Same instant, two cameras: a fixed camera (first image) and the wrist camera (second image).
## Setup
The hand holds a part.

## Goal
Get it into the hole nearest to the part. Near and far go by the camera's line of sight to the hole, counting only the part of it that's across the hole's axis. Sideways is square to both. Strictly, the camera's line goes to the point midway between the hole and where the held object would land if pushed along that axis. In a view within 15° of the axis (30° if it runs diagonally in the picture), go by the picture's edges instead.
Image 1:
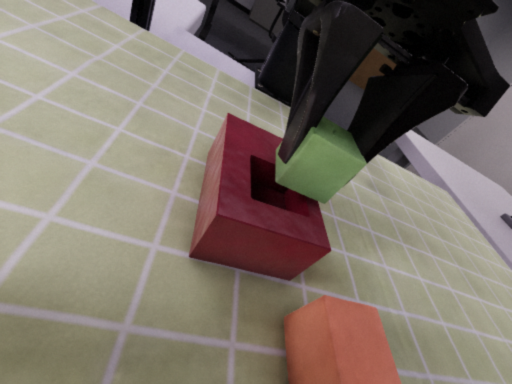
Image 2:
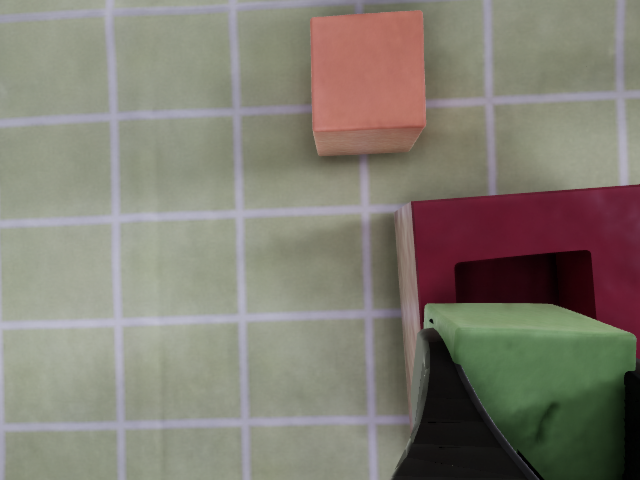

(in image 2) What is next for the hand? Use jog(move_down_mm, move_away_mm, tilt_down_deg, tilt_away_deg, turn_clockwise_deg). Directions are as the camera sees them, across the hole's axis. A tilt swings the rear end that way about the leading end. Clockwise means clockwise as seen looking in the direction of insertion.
jog(-15.8, 5.3, 0, 0, -6)
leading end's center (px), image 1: (299, 175)
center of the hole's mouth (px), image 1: (279, 185)
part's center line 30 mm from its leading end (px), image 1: (331, 139)
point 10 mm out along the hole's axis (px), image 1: (288, 173)
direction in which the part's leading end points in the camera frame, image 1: [-0.48, 0.63, 0.61]
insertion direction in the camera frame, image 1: [-0.48, 0.63, 0.61]
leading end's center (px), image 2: (487, 366)
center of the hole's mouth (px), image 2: (526, 322)
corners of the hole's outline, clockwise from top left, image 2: (451, 259), (590, 249), (602, 386), (462, 394)
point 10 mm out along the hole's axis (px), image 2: (542, 328)
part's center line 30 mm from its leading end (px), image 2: (535, 404)
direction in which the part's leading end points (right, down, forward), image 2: [0.04, 0.02, 1.00]
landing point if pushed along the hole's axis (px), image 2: (481, 361)
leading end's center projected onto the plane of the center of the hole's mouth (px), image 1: (295, 180)
